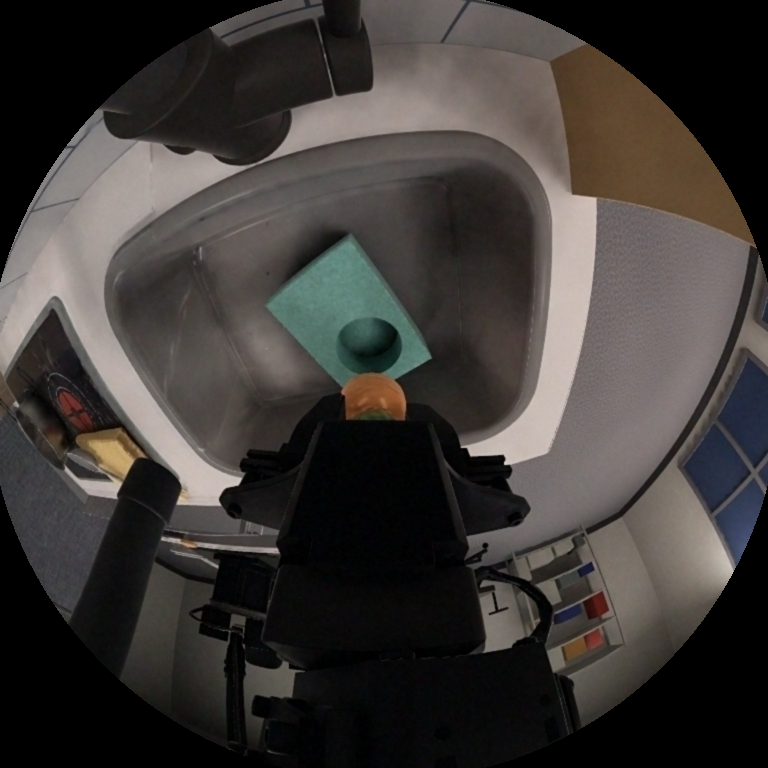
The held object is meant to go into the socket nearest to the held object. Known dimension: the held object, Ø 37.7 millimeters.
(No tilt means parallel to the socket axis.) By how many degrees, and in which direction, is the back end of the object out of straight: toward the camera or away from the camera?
9°, toward the camera
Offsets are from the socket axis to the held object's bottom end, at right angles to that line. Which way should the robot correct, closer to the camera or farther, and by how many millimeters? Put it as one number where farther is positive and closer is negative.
-21.6 mm
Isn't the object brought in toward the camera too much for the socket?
No
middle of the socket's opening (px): [368, 347]
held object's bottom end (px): [372, 401]
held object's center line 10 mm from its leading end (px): [372, 410]
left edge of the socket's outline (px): [335, 349]
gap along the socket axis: 24.7 mm
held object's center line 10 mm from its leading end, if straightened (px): [372, 412]
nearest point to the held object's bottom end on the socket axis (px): [370, 370]
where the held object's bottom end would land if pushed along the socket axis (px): [370, 376]
